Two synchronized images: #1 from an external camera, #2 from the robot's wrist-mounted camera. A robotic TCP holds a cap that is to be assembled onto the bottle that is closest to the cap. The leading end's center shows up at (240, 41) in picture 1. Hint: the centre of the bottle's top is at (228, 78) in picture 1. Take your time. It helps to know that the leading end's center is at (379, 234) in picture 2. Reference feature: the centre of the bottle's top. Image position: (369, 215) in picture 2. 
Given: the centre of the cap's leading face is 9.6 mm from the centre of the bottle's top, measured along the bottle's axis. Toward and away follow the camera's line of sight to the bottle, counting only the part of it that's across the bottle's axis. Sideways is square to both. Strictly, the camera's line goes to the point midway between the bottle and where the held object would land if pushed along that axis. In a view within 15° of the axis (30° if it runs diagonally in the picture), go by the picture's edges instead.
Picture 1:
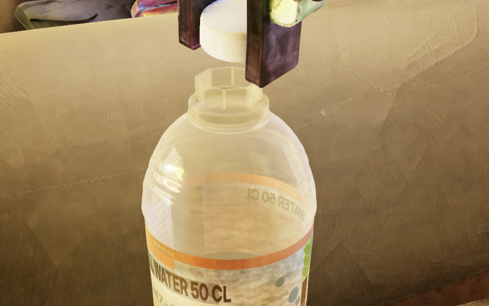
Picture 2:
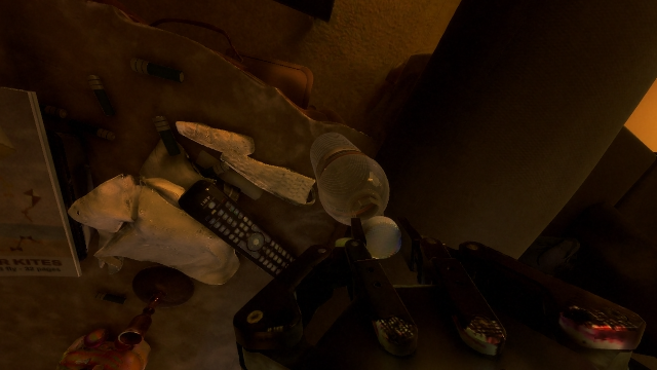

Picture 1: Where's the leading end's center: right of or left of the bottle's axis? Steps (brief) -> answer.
Leading end at (240, 41), bottle at (228, 78)
Gap along the axis ≈ 9.6 mm
Pushed straight on, it lands at (240, 66)
Its miss has a component of 11.9 px right
Scale that way ≈ 2.79 px/mm
Offset = 11.9 / 2.79 = 4.3 mm
So: right
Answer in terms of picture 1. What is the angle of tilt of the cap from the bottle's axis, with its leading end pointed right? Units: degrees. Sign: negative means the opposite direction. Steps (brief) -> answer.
Leading end at (240, 41)
10 mm back along its center line: (240, 16)
If it were straight, that would be at (240, 14)
The difference has a component of 0.7 px right
At about 2.83 px/mm, that's 0.7 / 2.83 = 0.2 mm
Its back end leans asin(0.2 / 10) = 1° that way, so its leading end points left
So: -1
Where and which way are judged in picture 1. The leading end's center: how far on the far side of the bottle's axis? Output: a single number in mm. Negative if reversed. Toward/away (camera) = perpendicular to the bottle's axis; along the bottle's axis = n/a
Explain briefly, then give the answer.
Picture 1: leading end at (240, 41), bottle at (228, 78)
Picture 2: leading end at (379, 234), bottle at (369, 215)
Let g be the gap along the axis, d the offset away from picture 1's camera, and s the offset to the right in picture 1
s ≈ 4.3 mm
In picture 1 it looks 13.1 mm out along the axis: 0.93 g + 0.36 d = 13.1
In picture 2 it looks 15.4 mm out along the axis: 0.58 g + 0.79 d + 0.2 s = 15.4
Solving: g = 9.7 mm, d = 11.3 mm
So: 11.3
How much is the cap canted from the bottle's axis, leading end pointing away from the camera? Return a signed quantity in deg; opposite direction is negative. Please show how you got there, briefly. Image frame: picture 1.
Leading end at (240, 41)
10 mm back along its center line: (240, 16)
If it were straight, that would be at (240, 14)
The difference has a component of 1.8 px closer to the camera
At about 0.85 px/mm, that's 1.8 / 0.85 = 2.1 mm
Its back end leans asin(2.1 / 10) = 12° that way, so its leading end points farther from the camera
So: 12
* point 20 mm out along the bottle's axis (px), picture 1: (228, 23)
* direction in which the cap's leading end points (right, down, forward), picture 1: [-0.03, 0.78, 0.63]
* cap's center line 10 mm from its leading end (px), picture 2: (381, 241)
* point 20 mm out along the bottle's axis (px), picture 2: (378, 230)
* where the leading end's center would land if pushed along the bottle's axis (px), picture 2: (374, 227)
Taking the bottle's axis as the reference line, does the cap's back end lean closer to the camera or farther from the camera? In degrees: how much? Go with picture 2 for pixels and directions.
closer, 12°
